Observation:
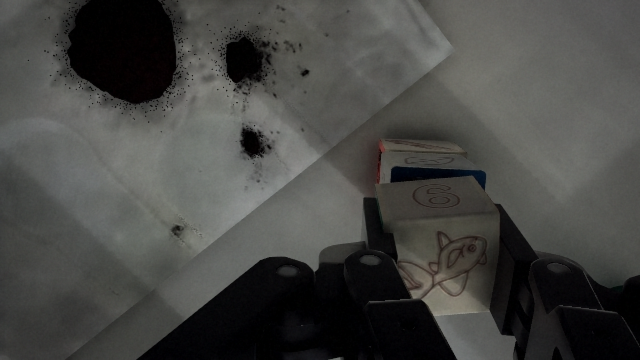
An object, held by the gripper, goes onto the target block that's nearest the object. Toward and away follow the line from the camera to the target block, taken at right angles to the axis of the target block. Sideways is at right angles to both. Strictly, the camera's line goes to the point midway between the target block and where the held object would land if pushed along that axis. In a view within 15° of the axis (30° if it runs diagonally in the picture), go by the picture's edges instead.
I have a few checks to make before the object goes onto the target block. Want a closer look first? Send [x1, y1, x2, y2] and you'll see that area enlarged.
[310, 120, 550, 360]
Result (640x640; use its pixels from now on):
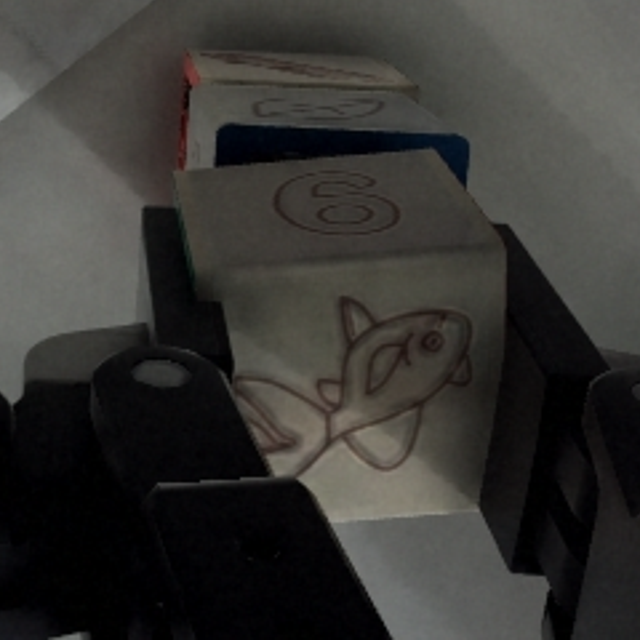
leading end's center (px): (305, 275)
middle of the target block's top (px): (334, 250)
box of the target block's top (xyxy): [199, 123, 474, 373]
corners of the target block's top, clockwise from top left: (216, 123), (474, 135), (448, 373), (199, 361)
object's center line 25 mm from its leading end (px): (345, 373)
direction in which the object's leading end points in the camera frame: [0.01, -0.33, 0.94]
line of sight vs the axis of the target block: 19°
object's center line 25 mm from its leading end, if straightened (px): (346, 347)
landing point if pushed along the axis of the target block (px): (303, 271)
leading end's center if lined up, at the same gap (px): (337, 254)

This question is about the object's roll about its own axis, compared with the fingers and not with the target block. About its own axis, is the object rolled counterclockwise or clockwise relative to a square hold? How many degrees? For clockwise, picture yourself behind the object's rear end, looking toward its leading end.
counterclockwise, 8°

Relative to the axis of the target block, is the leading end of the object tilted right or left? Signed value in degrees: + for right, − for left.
3

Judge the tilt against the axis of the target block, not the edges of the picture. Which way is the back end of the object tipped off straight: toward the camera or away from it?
The back end is tipped away from the camera.

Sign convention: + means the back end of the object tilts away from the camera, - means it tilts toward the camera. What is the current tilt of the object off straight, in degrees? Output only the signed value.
+6

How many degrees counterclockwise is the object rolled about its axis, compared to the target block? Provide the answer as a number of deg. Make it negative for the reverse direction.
8

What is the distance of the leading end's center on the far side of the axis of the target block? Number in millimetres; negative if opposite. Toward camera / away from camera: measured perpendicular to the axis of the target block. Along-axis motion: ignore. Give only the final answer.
0
